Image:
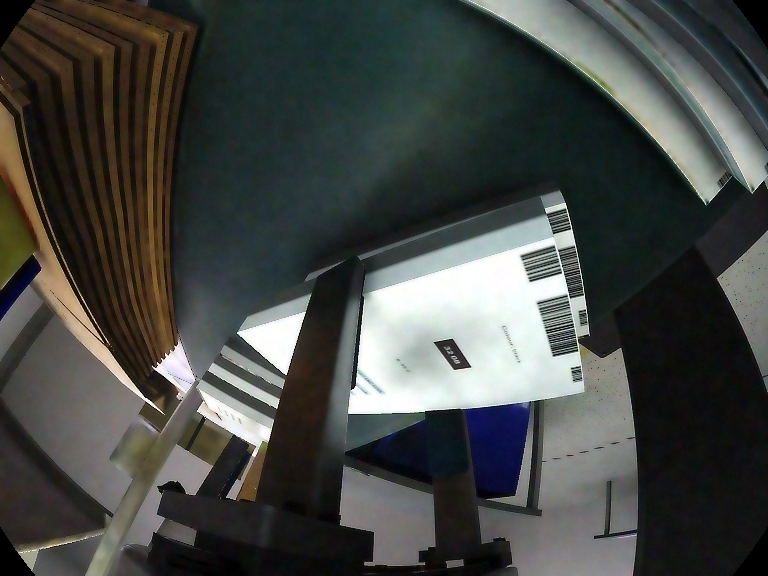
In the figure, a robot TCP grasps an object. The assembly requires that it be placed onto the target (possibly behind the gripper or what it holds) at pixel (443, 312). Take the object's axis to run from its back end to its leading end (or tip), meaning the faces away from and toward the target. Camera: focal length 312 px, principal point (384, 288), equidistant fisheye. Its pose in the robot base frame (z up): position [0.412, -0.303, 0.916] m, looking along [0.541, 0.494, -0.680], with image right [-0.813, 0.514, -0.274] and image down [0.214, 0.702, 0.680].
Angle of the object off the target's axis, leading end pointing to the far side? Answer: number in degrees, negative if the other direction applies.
0
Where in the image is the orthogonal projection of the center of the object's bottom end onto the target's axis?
(436, 343)
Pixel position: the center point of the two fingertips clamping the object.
(402, 341)
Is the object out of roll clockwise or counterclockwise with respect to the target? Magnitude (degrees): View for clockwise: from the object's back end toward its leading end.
1° counterclockwise
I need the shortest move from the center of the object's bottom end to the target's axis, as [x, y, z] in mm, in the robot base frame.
[-8.5, 15.5, 0.0]
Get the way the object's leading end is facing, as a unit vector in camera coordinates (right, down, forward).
[0.25, -0.68, 0.69]
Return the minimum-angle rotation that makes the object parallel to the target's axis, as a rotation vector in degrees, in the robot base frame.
[1, 1, 0]
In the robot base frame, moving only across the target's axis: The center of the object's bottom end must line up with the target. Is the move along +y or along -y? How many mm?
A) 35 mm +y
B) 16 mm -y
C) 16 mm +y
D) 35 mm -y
C
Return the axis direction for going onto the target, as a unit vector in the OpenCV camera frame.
[0.27, -0.68, 0.68]
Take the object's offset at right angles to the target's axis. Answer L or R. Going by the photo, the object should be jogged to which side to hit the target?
R
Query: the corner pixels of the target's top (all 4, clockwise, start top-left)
(299, 286), (566, 202), (590, 336), (374, 367)
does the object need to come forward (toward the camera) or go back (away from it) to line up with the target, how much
back, 8 mm
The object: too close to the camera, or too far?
Too close
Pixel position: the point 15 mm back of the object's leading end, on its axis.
(401, 352)
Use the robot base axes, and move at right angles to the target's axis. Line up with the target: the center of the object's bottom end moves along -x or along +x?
-x
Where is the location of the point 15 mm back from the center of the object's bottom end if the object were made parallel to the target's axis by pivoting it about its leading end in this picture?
(400, 351)
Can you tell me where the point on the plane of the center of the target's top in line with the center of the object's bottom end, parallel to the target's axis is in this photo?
(417, 296)
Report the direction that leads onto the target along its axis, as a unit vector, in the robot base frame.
[0.00, 0.00, -1.00]
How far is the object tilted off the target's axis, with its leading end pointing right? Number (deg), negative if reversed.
-2
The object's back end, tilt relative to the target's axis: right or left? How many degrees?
2° right
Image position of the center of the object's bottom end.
(407, 327)
